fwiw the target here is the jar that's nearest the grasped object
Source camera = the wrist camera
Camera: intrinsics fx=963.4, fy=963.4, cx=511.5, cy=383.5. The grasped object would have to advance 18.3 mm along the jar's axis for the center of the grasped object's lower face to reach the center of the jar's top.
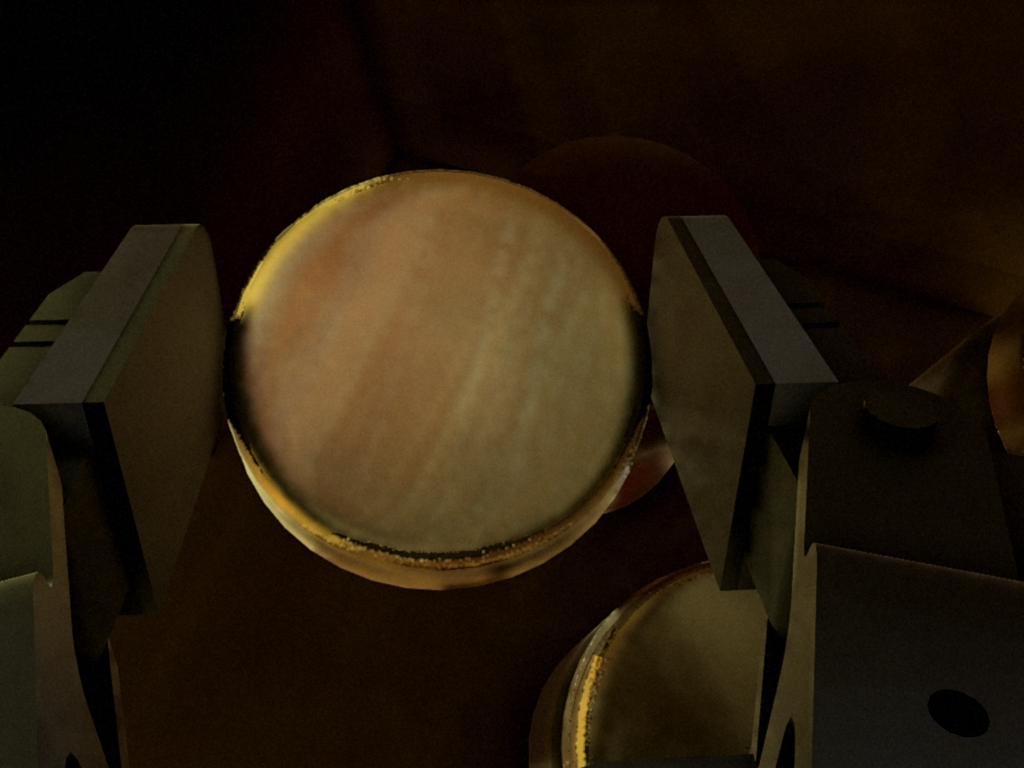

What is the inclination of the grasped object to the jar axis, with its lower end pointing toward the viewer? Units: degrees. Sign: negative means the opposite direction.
-1
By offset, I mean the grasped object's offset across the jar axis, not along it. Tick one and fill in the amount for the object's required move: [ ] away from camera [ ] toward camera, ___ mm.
Away from camera, 34.2 mm
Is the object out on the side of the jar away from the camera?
No
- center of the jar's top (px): (623, 252)
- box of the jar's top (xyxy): [484, 136, 760, 381]
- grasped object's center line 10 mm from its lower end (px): (440, 352)
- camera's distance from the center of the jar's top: 15.2 cm
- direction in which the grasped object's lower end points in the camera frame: [-0.05, 0.34, 0.94]
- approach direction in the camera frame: [-0.06, 0.36, 0.93]
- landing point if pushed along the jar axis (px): (442, 429)
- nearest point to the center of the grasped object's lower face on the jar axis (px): (645, 186)
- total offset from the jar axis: 40.1 mm
